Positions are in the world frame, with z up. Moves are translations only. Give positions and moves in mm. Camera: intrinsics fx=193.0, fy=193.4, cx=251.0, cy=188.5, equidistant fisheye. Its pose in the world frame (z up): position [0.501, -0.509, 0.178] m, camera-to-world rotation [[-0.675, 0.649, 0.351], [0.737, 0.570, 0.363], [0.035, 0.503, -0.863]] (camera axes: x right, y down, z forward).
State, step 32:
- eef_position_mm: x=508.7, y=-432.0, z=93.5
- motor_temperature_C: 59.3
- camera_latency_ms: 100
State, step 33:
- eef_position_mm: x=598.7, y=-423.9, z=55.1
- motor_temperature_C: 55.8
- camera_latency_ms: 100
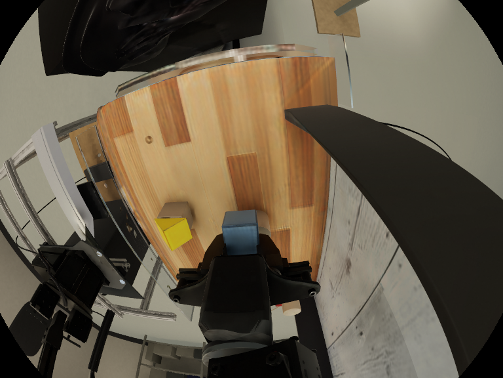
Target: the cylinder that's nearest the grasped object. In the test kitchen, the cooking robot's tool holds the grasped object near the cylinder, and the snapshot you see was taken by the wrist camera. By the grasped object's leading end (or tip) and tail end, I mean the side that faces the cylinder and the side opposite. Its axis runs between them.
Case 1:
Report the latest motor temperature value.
55.8 C
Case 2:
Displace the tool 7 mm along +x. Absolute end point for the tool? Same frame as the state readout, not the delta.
x=605.7, y=-423.9, z=55.1
